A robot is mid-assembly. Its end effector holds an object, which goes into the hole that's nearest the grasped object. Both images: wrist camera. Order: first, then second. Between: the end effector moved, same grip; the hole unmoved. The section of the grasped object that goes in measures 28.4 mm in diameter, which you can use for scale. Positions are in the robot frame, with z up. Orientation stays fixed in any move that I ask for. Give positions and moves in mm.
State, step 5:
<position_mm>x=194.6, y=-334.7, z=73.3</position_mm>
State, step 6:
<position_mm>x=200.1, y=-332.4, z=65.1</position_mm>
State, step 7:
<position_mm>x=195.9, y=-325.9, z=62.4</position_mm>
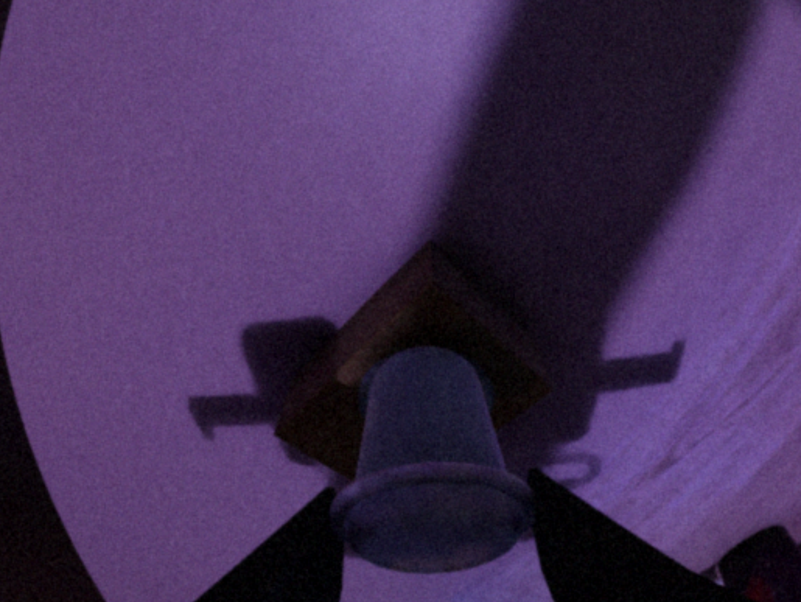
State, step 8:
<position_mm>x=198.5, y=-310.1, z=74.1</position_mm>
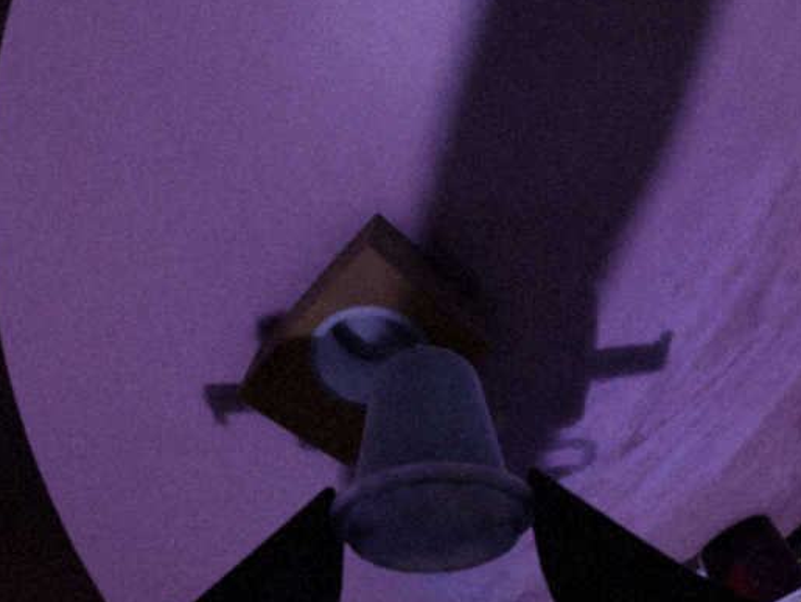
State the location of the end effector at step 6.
x=200.1, y=-332.4, z=65.1
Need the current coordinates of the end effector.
x=198.5, y=-310.1, z=74.1
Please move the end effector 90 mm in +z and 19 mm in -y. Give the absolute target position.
x=198.5, y=-329.1, z=164.1
